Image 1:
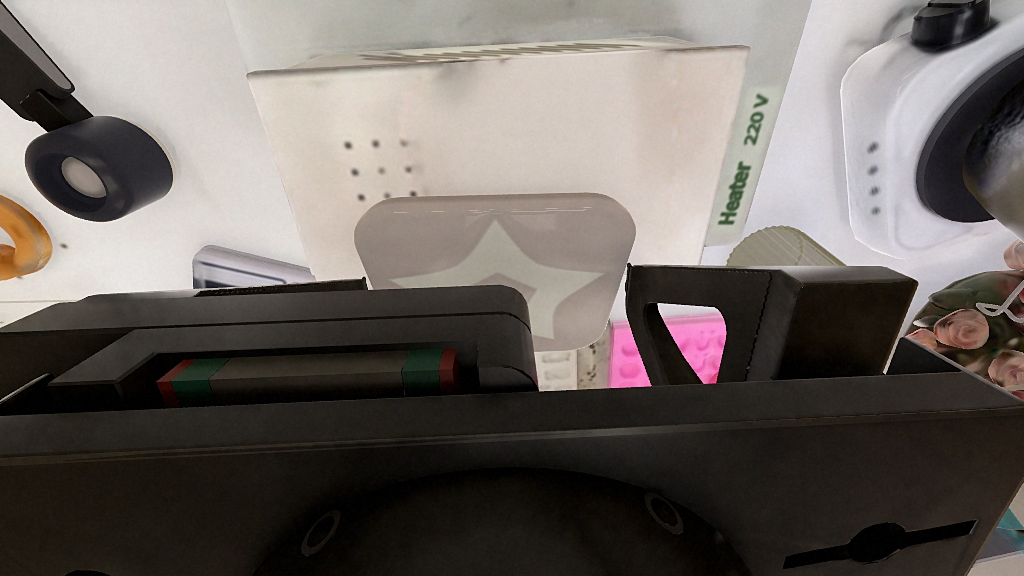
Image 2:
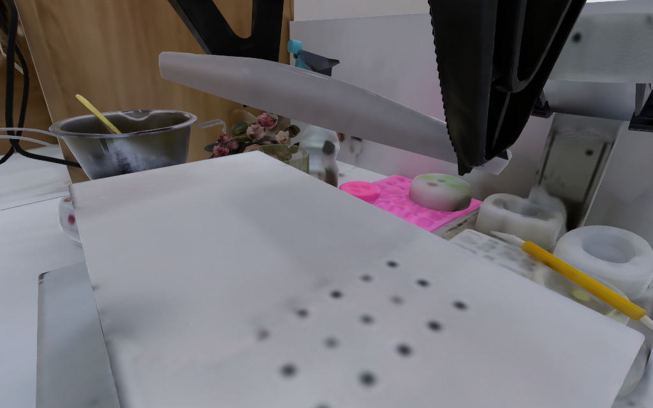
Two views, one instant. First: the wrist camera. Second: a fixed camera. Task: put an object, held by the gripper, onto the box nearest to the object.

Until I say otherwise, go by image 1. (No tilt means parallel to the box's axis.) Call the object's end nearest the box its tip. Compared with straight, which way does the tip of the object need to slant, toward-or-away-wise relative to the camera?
Away from the camera
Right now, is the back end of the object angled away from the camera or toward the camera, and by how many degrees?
Away from the camera, 18 degrees
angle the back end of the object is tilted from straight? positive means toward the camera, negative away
-18°
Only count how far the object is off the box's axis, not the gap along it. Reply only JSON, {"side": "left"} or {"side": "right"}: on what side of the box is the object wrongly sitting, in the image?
{"side": "left"}
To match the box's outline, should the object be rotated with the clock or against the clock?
against
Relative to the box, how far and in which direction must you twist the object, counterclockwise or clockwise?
Twist it 2° counterclockwise.
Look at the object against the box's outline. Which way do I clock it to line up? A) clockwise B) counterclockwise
B
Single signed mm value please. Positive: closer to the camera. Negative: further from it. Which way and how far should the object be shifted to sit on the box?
20.5
